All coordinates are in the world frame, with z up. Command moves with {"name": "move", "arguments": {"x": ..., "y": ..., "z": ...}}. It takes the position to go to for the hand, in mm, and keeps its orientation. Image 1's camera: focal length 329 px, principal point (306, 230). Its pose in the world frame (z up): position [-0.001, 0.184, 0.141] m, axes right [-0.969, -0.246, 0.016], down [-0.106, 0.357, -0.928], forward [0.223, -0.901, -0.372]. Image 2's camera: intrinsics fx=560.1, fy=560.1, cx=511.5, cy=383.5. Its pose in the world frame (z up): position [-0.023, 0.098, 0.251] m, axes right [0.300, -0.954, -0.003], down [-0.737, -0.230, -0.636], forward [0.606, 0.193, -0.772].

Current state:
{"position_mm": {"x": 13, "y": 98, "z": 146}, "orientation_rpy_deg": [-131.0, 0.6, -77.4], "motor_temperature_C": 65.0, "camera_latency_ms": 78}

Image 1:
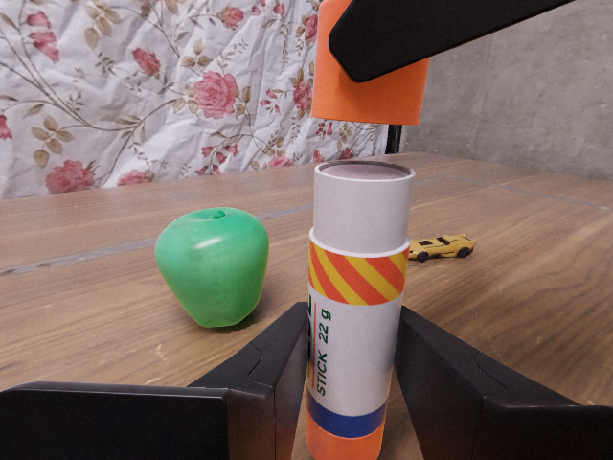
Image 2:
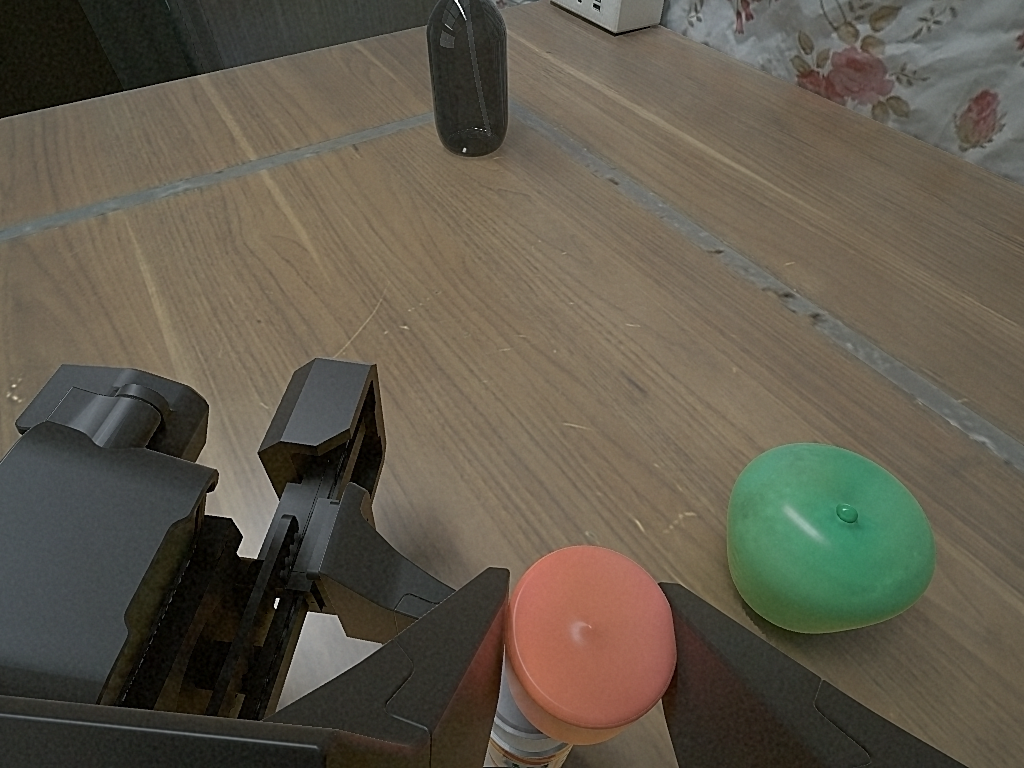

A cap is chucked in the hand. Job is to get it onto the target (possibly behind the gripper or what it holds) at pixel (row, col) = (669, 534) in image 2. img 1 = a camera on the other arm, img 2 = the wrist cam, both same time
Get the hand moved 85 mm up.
{"name": "move", "arguments": {"x": 13, "y": 98, "z": 231}}
